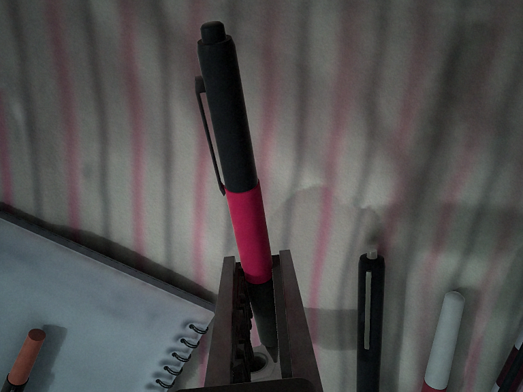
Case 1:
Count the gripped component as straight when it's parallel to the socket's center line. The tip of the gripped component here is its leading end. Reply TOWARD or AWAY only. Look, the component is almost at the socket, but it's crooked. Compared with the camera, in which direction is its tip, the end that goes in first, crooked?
AWAY
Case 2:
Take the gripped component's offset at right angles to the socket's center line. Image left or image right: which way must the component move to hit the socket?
Image left
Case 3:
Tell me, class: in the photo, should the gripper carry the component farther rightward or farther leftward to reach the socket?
It should carry it farther leftward.
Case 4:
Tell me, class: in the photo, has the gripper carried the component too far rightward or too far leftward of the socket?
It has carried it too far rightward.
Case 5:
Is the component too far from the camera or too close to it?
Too close to the camera, by 2.8 mm.
